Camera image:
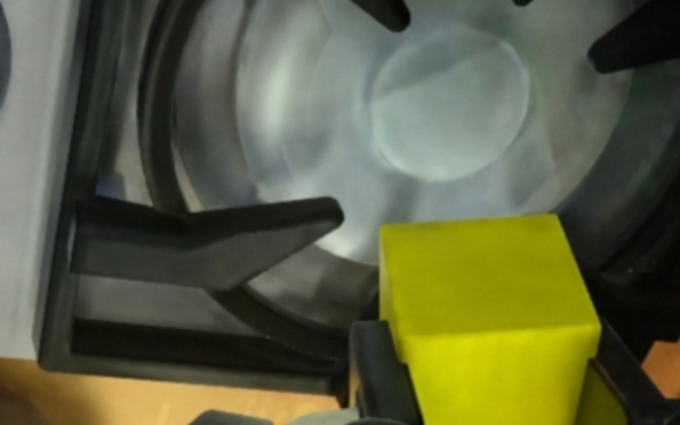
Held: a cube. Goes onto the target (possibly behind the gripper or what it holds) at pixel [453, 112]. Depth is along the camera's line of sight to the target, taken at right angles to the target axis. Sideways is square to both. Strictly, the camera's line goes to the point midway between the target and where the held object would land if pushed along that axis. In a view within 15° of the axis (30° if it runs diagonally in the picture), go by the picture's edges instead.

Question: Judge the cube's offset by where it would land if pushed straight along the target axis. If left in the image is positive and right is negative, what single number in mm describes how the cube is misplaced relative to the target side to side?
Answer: +15.0 mm
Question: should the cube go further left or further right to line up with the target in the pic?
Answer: further right
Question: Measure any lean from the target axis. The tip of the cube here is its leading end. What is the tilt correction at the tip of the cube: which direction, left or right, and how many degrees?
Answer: Left, 9.2°
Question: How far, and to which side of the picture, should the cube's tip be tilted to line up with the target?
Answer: 9.2° to the left
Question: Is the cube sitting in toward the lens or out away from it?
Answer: out
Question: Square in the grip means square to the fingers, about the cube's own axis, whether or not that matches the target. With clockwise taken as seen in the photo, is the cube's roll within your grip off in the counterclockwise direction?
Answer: Yes
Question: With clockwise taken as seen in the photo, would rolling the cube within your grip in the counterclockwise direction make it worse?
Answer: Yes
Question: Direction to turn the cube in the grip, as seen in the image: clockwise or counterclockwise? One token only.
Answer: clockwise
